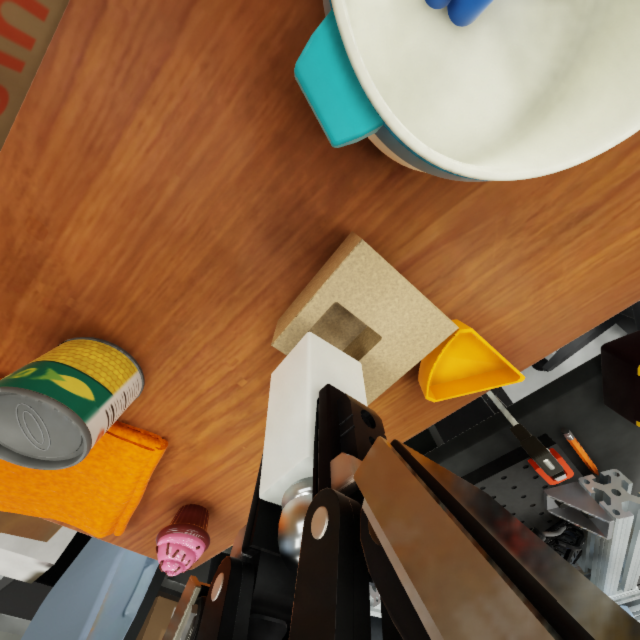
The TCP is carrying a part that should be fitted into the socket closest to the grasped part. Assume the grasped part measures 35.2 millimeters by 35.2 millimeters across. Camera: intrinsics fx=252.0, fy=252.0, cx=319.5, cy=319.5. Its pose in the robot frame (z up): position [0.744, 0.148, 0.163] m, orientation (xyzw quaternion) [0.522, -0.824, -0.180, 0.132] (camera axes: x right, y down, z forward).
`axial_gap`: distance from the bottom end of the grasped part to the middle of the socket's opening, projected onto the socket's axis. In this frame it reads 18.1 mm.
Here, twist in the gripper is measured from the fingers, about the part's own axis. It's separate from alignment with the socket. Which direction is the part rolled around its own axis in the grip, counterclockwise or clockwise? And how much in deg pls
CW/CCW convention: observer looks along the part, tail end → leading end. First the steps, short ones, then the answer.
Across its leading end, its midline runs from (288, 352) to (341, 382)
Square in the fingers, that would run from (288, 352) to (340, 383)
So it's rolled about 1° counterclockwise
=> 1° counterclockwise
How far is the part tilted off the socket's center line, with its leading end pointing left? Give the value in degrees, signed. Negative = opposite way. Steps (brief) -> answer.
Leading end at (315, 368)
20 mm back along its center line: (316, 396)
If it were straight, that would be at (316, 394)
The difference has a component of 0.5 px left
At about 2.15 px/mm, that's 0.5 / 2.15 = 0.2 mm
Its tail end leans asin(0.2 / 20) = 1° that way, so its leading end points right
=> -1
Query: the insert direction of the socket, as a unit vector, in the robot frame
[0.00, 0.00, -1.00]
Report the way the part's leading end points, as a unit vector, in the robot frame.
[0.07, -0.03, -1.00]
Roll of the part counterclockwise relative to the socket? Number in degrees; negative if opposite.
2
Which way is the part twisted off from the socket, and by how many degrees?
Counterclockwise, 2°
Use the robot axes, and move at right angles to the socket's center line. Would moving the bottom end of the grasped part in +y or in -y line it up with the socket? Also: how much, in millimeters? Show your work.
Move right ≈ 14.2 mm, along [-0.33, -0.94, 0.00]
Move away from the camera ≈ -3.8 mm, along [-0.94, 0.33, 0.00]
y: 14.2 × -0.94 + -3.8 × 0.33 = -14.6 mm
=> 14.6 mm -y
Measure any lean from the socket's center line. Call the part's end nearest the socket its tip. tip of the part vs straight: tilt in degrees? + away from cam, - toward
-4°
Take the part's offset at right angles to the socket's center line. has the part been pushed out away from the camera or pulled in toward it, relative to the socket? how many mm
pushed out away from the camera, 3.8 mm
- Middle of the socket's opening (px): (338, 342)
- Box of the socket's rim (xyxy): [294, 300, 383, 377]
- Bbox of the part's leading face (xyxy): [270, 329, 362, 400]
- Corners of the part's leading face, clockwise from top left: (308, 329), (362, 362), (322, 400), (270, 374)
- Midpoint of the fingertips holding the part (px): (315, 426)
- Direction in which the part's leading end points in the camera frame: [-0.03, -0.50, 0.87]
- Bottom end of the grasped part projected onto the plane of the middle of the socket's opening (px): (315, 350)
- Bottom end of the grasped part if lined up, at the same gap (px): (342, 359)
